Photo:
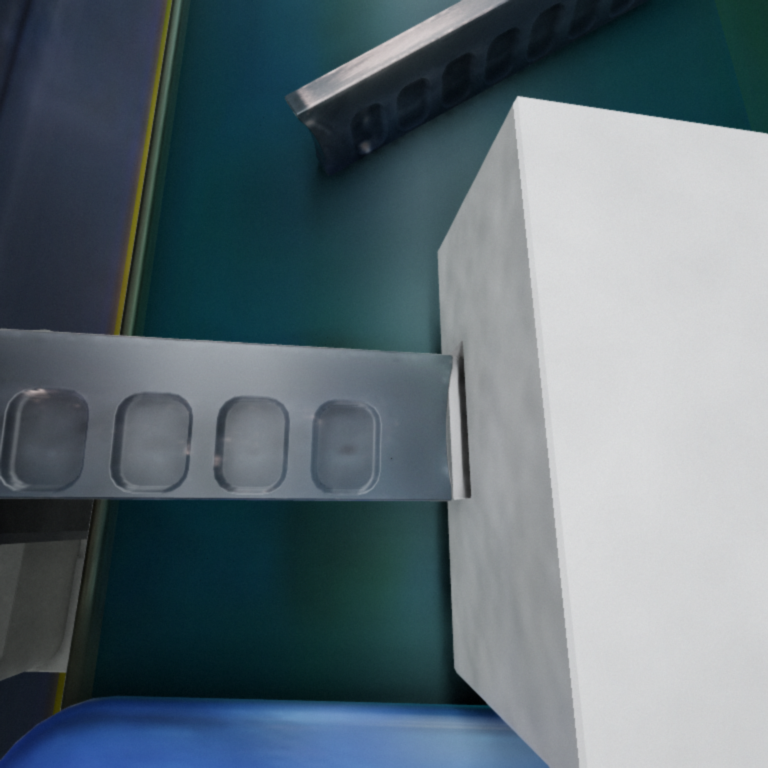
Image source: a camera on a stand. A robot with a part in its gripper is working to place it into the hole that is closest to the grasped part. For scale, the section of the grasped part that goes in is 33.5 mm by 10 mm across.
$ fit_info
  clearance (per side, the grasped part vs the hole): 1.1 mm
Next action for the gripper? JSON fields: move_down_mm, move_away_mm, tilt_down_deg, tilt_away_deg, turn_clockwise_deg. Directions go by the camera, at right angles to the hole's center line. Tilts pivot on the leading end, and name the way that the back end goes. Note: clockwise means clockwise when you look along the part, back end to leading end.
{"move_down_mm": -1.7, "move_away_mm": -2.7, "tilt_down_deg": 0, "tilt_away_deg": 0, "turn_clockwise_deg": -8}
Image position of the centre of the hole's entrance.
x=458, y=420
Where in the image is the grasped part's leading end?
x=446, y=427
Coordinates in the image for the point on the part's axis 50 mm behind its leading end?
x=228, y=420
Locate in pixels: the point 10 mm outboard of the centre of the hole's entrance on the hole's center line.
x=416, y=419
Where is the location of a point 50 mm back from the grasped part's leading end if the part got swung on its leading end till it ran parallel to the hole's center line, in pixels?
x=229, y=421
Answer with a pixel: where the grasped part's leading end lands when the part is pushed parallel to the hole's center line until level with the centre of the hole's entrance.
x=454, y=427
